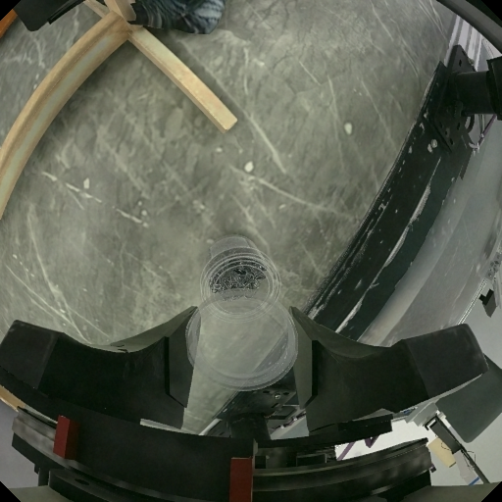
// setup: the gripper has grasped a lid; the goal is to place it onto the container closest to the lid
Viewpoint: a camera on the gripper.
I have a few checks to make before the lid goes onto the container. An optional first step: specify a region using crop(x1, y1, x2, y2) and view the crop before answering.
crop(120, 250, 310, 440)
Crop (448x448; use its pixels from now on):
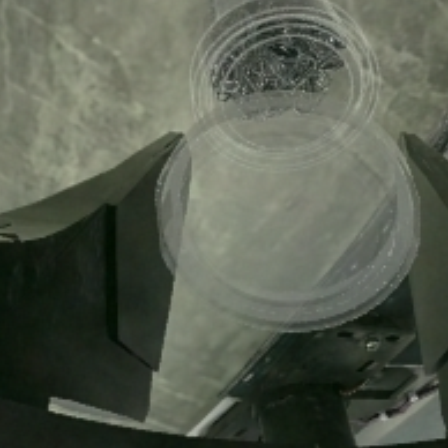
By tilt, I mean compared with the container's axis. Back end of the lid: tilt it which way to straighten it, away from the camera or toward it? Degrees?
Away from the camera, 16°
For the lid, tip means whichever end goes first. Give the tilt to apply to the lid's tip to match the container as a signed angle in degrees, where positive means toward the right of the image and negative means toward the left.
-10°
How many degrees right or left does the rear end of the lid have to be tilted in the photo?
10° right.
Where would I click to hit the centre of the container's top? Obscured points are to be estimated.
(288, 97)
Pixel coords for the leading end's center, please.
(288, 207)
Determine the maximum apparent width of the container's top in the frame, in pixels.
158 px
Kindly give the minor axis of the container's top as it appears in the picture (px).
132 px
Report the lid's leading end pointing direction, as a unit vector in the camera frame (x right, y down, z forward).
[0.02, -0.15, 0.99]
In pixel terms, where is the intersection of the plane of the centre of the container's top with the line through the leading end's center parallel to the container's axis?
(260, 102)
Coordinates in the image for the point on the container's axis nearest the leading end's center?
(325, 199)
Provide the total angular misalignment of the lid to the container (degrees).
19 degrees
